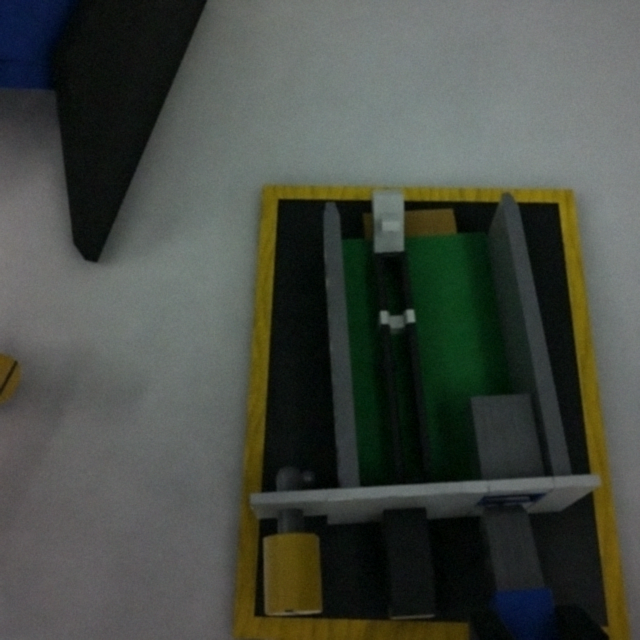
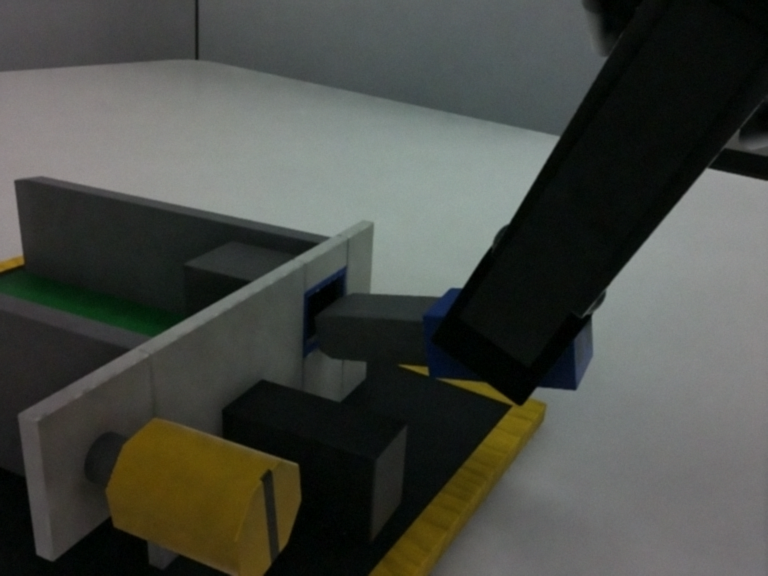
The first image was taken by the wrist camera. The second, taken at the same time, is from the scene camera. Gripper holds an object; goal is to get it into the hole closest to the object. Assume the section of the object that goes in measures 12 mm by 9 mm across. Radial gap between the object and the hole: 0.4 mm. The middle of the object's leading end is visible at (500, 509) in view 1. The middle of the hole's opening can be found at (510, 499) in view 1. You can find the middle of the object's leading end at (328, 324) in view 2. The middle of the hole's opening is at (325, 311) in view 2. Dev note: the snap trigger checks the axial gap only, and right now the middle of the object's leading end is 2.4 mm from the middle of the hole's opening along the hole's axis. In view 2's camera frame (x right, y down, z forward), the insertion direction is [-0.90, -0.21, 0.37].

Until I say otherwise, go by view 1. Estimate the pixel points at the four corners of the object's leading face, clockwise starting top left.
(482, 505), (523, 502), (518, 513), (479, 515)

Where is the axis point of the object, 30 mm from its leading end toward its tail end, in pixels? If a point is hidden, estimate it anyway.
(523, 624)

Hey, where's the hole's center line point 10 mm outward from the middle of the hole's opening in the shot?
(517, 536)

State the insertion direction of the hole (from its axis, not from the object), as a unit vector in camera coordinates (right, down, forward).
[-0.05, -0.91, 0.42]

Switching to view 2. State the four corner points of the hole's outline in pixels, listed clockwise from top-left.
(309, 298), (342, 276), (340, 323), (307, 348)

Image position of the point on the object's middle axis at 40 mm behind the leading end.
(531, 337)

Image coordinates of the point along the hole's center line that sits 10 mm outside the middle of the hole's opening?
(371, 322)

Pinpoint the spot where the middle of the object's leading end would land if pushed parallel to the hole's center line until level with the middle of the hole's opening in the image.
(318, 321)

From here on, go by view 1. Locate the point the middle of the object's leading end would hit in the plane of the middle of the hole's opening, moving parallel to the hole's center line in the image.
(499, 500)

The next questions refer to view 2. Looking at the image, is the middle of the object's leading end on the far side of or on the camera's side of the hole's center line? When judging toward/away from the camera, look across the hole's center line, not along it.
Camera's side

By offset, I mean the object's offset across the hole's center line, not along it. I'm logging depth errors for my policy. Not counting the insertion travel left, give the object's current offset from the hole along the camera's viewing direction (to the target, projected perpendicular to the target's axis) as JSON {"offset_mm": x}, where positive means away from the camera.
{"offset_mm": -2.1}

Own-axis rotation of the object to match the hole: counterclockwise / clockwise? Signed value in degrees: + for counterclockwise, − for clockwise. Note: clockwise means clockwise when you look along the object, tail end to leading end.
-1

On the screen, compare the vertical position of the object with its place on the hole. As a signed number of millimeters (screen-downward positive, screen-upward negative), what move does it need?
-2.3 mm

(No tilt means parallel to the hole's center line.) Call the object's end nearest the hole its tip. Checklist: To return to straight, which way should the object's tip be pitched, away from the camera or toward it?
The tip should be pitched 5° toward the camera.

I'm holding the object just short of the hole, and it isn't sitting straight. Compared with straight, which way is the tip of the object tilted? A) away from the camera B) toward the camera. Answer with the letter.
A

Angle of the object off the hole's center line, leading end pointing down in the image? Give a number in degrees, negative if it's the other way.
+9

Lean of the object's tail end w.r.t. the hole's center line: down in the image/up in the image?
Up

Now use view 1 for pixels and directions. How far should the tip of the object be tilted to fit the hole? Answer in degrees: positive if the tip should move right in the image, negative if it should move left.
+2°

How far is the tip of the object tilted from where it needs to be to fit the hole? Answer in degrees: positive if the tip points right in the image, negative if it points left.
-2°
